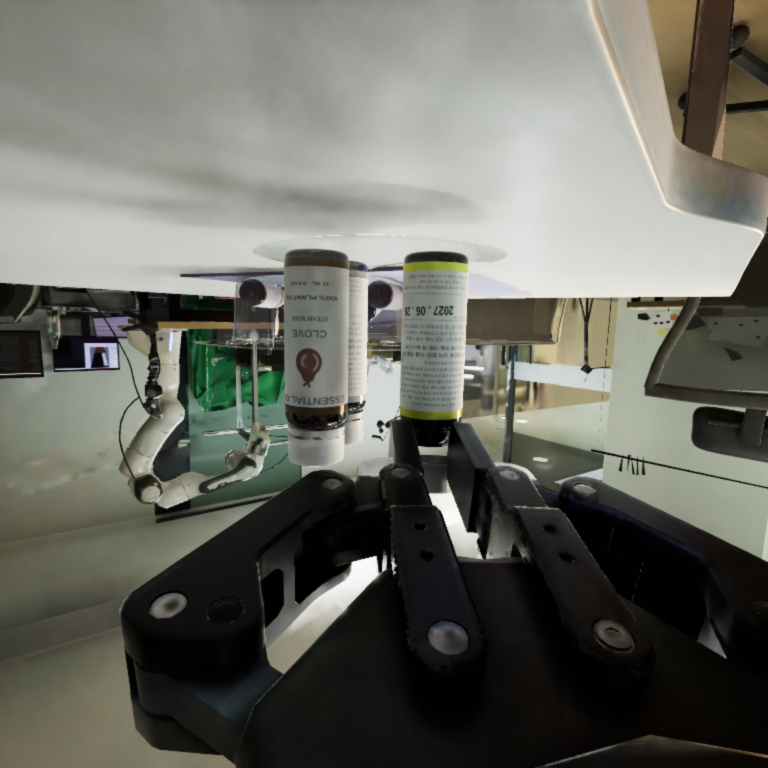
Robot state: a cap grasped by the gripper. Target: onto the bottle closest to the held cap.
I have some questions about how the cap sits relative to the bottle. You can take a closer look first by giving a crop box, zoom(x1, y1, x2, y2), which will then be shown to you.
zoom(390, 400, 490, 500)
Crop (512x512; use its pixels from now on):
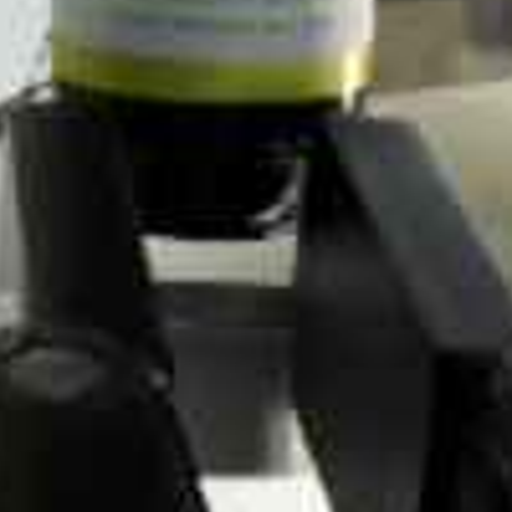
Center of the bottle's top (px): [202, 213]
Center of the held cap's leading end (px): [176, 282]
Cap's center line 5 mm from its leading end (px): [175, 349]
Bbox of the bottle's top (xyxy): [96, 186, 309, 242]
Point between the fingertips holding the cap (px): [195, 237]
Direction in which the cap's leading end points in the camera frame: [0.04, -0.99, 0.16]
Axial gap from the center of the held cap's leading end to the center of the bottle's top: 5 mm
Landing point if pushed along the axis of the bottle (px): [179, 213]
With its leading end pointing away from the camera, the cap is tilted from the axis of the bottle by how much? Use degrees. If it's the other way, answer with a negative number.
17
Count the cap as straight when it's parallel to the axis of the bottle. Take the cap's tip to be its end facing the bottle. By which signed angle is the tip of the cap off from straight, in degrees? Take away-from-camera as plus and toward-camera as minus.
+17°
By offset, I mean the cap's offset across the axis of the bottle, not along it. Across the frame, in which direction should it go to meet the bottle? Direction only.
right
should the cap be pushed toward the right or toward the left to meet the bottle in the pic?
toward the right
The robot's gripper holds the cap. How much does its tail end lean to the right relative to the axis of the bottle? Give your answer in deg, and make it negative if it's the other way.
1
